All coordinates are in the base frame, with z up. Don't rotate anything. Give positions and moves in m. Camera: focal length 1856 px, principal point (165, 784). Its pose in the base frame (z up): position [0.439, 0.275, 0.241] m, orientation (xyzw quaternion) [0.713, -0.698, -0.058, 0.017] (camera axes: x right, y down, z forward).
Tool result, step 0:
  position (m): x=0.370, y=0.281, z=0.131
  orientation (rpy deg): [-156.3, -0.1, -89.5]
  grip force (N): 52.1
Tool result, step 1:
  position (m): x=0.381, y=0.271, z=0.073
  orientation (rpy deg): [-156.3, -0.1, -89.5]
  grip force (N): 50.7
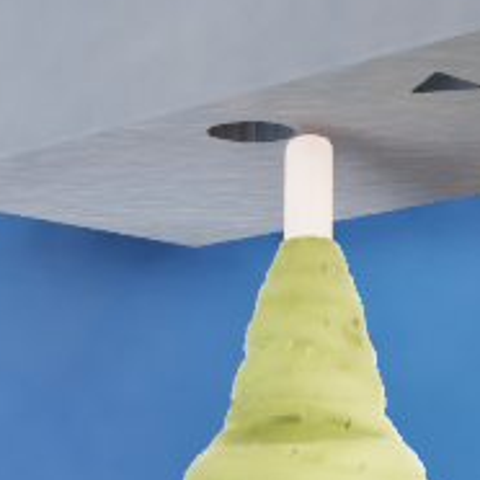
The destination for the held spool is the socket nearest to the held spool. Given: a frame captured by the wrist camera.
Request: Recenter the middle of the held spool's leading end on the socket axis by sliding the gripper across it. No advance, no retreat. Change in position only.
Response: x=0.000, y=0.005, z=-0.002
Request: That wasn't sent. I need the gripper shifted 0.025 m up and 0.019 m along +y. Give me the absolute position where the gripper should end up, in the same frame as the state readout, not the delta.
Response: x=0.381, y=0.290, z=0.098
